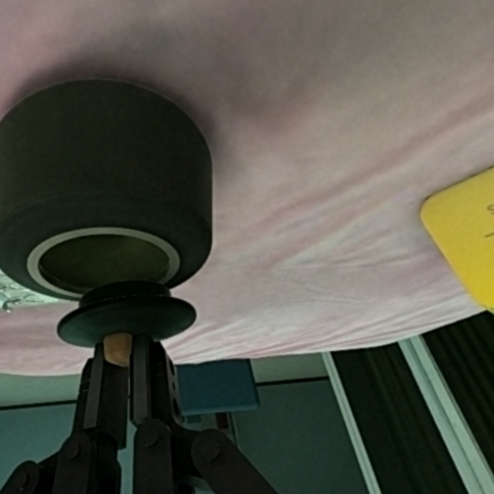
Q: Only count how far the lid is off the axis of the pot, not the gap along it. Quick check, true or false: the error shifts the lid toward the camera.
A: False
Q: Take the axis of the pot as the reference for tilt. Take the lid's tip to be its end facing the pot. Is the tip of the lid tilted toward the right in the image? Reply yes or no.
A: no
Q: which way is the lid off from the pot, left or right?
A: right
